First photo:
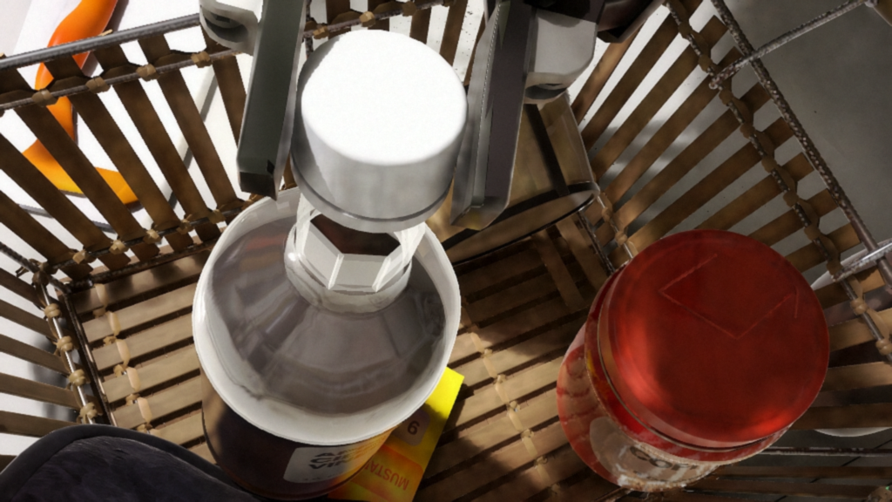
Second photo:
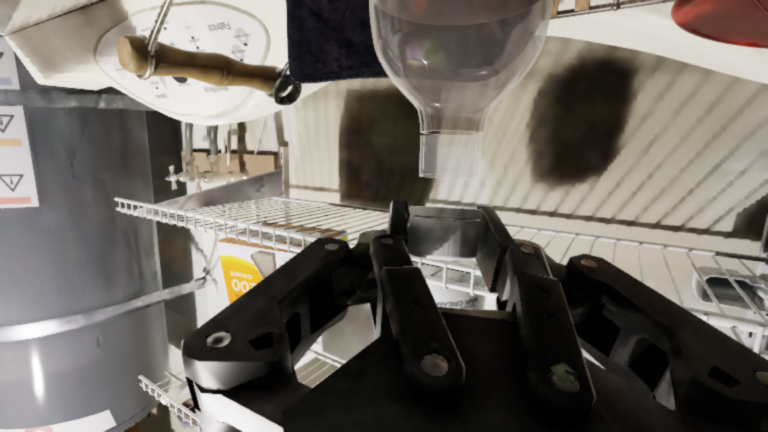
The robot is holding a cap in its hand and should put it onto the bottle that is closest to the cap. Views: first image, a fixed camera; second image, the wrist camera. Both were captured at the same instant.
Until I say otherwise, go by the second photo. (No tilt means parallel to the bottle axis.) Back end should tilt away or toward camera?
away

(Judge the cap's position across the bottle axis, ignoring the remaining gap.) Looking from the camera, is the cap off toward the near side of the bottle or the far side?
Near side

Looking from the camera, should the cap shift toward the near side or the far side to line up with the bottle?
Far side

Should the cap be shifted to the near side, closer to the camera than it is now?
No

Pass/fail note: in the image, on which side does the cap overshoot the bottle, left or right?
Left

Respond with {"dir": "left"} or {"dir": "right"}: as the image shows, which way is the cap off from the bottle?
{"dir": "left"}

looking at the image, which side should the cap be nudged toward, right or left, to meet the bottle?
right
